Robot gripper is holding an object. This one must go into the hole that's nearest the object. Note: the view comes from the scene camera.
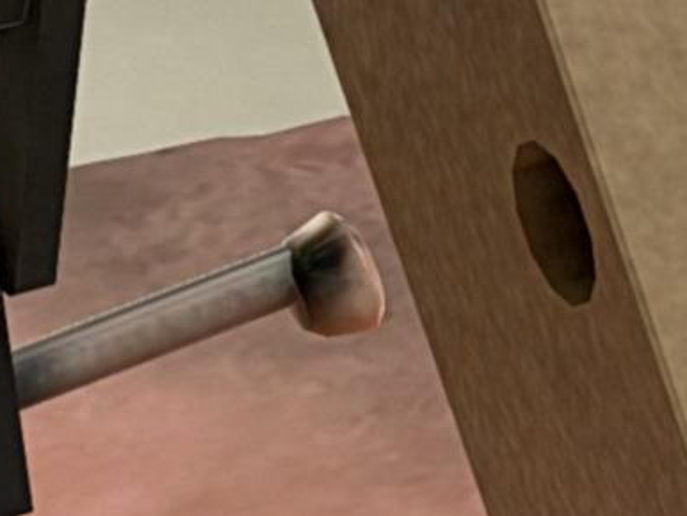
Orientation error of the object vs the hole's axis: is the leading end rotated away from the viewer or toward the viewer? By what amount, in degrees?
4.3° toward
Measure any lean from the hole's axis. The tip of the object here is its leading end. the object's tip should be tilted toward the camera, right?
no
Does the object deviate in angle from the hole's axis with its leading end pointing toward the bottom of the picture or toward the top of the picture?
Up
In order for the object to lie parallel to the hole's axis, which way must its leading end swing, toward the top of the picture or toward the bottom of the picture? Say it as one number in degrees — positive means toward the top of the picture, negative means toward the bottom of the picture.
-2.2
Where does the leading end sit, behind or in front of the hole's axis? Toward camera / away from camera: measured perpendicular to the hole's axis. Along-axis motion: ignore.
In front
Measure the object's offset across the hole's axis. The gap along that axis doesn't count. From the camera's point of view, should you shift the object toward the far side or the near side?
The far side
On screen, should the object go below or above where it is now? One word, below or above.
below
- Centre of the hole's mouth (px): (553, 224)
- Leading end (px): (363, 266)
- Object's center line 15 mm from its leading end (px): (171, 340)
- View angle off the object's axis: 75.4°
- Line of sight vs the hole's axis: 68.6°
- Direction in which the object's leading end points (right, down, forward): [0.88, -0.37, 0.29]
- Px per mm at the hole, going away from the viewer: 4.9
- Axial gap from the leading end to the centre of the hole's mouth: 18 mm
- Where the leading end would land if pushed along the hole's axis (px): (581, 190)
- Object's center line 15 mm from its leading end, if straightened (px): (172, 331)
